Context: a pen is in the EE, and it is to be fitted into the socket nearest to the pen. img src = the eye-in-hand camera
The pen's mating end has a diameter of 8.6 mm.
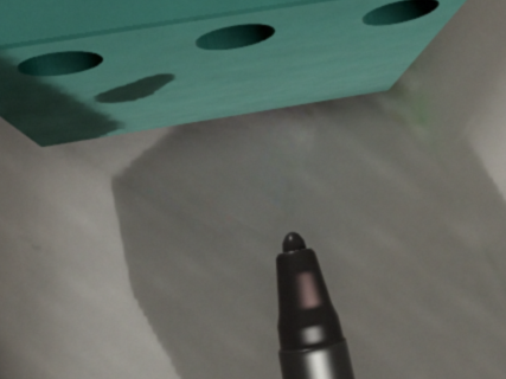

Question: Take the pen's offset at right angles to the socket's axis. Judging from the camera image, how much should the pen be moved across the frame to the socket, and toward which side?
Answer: 3 mm toward the left

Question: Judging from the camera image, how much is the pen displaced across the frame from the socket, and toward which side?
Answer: 3 mm toward the right
